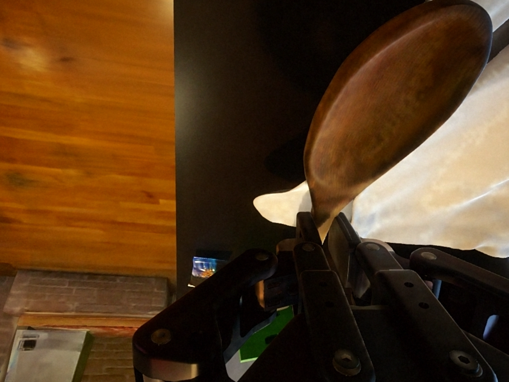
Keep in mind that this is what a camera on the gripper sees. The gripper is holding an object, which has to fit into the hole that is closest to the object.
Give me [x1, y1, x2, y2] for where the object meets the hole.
[210, 260, 310, 360]
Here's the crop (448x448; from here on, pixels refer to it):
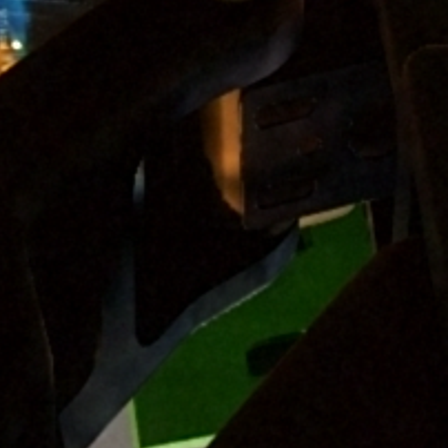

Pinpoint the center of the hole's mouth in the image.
(268, 239)

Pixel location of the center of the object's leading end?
(300, 211)

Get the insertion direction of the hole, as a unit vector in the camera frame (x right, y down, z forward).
[-0.08, 0.54, 0.84]

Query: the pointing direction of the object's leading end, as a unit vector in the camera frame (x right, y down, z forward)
[-0.06, 0.53, 0.84]

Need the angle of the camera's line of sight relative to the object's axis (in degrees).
14.3 deg

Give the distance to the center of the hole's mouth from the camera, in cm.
42.0 cm

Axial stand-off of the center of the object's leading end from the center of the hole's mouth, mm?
Can't tell exactly from nearly end-on: probably 54 to 97 mm. A look from the side would help.

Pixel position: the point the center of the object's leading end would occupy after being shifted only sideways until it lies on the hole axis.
(303, 174)

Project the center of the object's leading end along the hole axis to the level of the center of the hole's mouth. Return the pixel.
(265, 271)

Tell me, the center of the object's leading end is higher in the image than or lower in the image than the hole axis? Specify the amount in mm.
lower, 8.3 mm
